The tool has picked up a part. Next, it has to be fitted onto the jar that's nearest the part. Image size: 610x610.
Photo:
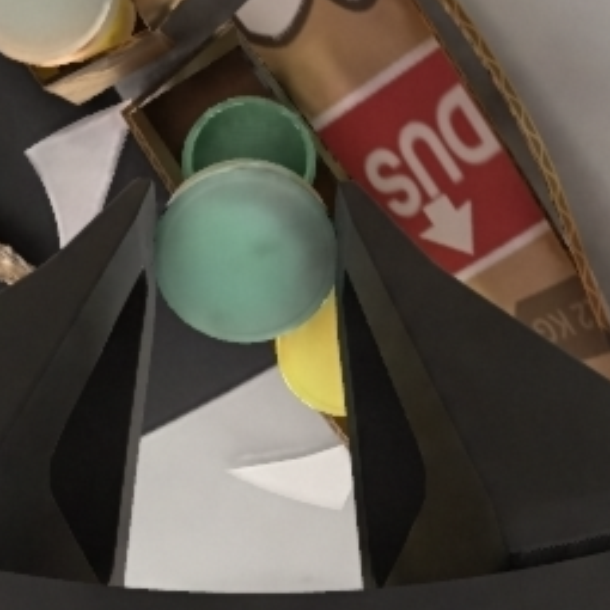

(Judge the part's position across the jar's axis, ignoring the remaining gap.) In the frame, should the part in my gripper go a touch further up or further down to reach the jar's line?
up
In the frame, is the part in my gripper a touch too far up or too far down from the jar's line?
down
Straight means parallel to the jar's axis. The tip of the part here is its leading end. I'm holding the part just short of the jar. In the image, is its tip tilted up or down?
Up
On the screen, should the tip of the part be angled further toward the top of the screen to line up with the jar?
No
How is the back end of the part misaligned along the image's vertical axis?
Tilted down
